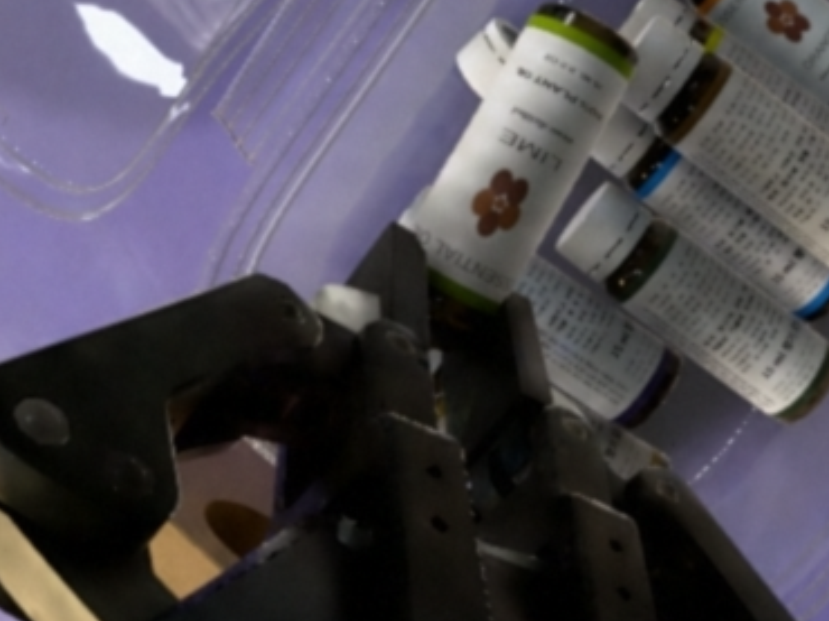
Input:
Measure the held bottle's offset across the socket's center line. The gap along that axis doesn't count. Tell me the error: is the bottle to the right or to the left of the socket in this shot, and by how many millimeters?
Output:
To the right, 1.5 millimeters
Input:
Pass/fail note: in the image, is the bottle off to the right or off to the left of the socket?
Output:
Off to the right
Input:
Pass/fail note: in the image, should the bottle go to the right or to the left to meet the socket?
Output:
To the left
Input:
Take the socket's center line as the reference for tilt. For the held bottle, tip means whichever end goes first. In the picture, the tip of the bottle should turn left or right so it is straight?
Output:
left
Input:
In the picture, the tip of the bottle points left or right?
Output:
right
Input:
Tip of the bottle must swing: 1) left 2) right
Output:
1
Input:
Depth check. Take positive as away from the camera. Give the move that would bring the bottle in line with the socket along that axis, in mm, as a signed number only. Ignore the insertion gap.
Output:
-2.6
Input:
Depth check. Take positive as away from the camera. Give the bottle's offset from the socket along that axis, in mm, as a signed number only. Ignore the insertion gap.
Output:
+2.6
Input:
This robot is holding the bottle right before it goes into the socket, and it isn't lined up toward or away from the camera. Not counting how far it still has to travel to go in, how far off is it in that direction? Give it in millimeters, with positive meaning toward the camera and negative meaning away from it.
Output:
-2.6 mm
